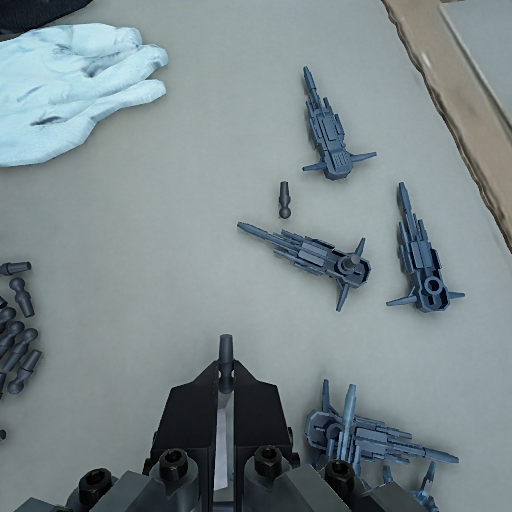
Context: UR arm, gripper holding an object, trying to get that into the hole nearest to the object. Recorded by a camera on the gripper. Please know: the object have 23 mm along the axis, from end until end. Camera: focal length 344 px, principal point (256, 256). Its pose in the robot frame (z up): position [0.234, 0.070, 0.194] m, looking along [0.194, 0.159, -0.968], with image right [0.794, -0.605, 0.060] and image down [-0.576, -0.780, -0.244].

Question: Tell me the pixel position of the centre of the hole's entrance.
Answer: (204, 397)
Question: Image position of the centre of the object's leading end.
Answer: (226, 393)
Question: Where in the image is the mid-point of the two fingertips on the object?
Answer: (226, 364)
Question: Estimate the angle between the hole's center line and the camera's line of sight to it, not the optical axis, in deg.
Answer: 60°
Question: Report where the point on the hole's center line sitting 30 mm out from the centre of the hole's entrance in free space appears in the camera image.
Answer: (202, 324)
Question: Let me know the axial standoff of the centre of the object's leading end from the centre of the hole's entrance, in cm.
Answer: 0.2 cm
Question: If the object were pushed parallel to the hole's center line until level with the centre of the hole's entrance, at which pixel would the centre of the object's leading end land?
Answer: (226, 399)
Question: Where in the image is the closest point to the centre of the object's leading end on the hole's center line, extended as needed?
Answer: (204, 391)
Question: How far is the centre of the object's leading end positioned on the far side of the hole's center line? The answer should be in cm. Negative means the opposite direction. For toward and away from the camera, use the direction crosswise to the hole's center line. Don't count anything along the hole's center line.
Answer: -0.2
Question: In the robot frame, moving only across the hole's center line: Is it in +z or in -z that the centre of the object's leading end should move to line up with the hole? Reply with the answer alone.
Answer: -z
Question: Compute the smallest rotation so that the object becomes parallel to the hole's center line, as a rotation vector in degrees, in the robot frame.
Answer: [1, -1, 1]
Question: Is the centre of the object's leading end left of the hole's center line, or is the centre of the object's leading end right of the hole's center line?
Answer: Right
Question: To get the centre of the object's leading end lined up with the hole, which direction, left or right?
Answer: Left
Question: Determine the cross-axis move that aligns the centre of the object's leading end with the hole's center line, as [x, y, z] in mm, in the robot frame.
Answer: [-6.6, 5.5, -1.7]
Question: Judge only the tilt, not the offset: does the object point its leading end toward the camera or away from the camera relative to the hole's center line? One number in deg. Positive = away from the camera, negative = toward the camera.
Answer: -2
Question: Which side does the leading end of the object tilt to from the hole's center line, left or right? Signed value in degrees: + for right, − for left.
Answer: -2
